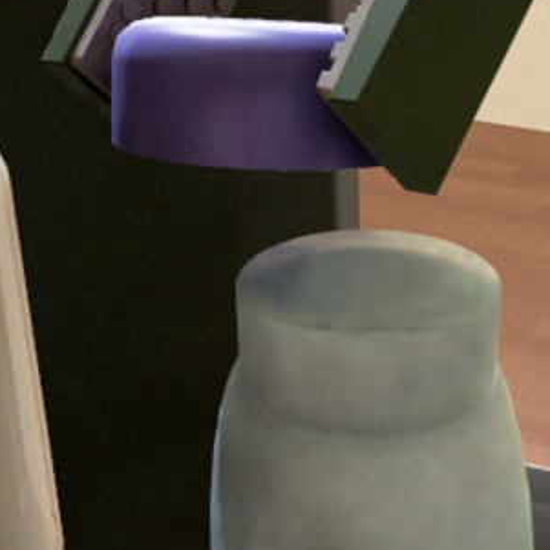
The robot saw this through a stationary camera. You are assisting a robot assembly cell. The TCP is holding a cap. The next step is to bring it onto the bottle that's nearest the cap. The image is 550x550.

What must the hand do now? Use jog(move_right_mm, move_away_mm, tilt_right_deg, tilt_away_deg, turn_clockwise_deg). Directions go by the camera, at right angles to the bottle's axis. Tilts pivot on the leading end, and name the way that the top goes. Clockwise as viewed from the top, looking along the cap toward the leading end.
jog(14.7, -8.7, -3, -12, 0)

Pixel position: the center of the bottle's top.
[368, 281]

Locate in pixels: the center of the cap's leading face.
[263, 148]

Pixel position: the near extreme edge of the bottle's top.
[375, 344]

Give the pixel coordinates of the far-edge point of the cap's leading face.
[266, 130]

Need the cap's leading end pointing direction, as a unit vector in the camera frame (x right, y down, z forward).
[-0.05, 0.97, 0.25]

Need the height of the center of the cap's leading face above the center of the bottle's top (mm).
17 mm

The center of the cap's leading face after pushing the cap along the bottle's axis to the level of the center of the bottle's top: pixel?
[267, 257]

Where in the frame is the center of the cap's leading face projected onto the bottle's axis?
[369, 168]

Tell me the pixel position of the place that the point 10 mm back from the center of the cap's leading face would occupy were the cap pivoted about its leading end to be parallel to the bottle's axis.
[260, 79]
